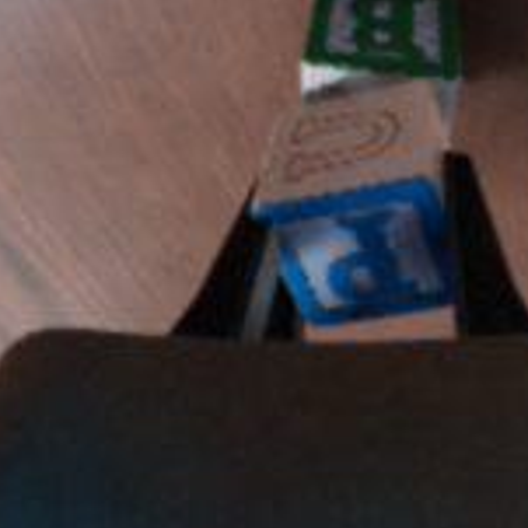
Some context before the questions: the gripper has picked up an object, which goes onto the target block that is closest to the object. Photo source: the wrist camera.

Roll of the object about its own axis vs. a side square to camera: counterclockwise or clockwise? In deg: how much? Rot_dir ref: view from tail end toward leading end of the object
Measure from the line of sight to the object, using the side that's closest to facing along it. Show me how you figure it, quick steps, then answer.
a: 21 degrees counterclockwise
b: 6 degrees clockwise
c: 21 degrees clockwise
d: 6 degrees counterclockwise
Across its leading end, its midline runs from (301, 169) to (448, 139)
Square to the camera, that would run from (296, 147) to (450, 161)
So it's rolled about 21° counterclockwise
So: a
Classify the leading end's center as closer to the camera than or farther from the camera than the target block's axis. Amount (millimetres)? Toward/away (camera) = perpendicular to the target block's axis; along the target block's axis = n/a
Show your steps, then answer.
Leading end at (373, 155), target block at (374, 126)
Gap along the axis ≈ 5.1 mm
Pushed straight on, it lands at (374, 136)
Its miss has a component of 10.5 px farther from the camera
Scale that way ≈ 3.46 px/mm
Offset = 10.5 / 3.46 = 3.0 mm
So: Farther, 3.0 mm
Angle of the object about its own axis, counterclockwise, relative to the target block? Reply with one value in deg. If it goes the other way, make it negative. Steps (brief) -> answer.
Across its leading end, its midline runs from (301, 169) to (448, 139)
Matched to the target block, that would run from (296, 146) to (450, 162)
So it's rolled about 22° counterclockwise
So: 22
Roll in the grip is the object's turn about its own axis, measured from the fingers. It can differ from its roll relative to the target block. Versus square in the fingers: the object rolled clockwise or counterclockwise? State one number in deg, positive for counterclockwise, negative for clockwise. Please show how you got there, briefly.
Across its leading end, its midline runs from (301, 169) to (448, 139)
Square in the fingers, that would run from (297, 158) to (450, 150)
So it's rolled about 11° counterclockwise
So: 11
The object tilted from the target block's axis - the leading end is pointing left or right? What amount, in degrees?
Right, 1 degree
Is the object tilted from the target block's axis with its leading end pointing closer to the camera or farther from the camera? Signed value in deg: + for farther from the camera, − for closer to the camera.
10
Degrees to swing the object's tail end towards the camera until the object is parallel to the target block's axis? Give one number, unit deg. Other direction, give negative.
-10
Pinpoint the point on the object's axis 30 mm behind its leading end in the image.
(364, 260)
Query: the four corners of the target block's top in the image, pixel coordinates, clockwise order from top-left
(301, 60), (461, 76), (439, 182), (298, 168)
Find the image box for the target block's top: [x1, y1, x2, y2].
[298, 60, 461, 182]
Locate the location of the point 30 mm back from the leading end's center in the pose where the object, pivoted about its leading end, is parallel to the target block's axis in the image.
(364, 279)
